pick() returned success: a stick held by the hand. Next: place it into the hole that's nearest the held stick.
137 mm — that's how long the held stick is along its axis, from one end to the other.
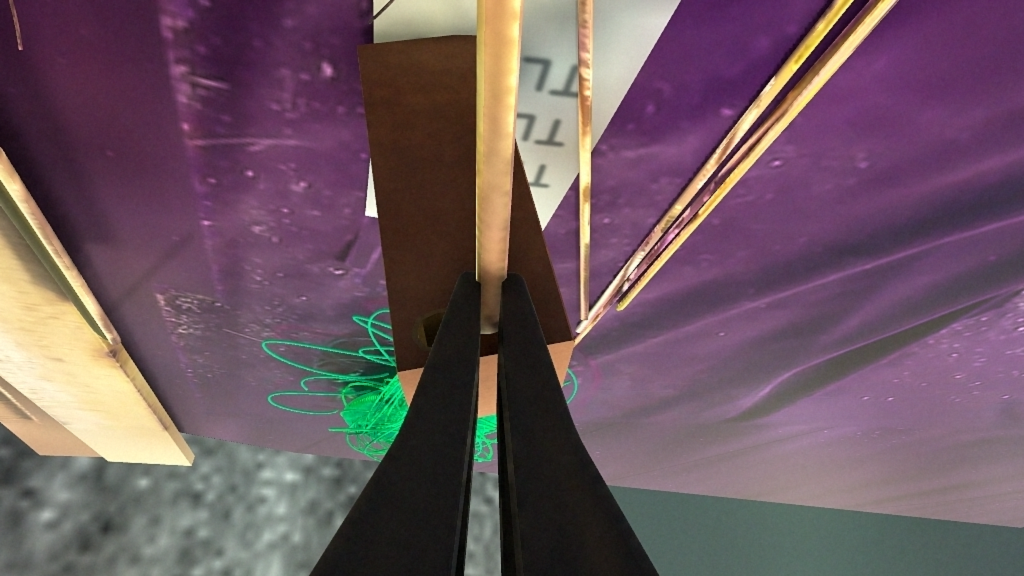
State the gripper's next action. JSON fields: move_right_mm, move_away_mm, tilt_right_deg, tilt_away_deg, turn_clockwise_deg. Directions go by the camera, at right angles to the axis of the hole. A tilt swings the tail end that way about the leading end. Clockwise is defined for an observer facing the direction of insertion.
{"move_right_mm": -8.4, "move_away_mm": 2.1, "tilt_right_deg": -1, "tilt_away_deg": 1, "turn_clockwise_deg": 0}
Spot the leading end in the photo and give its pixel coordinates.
(489, 326)
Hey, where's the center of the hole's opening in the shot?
(443, 329)
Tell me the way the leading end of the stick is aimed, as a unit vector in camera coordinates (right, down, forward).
[-0.05, 0.50, 0.87]
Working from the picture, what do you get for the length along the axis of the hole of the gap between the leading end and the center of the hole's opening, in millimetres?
3.7 mm
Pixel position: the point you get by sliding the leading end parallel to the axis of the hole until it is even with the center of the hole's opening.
(489, 335)
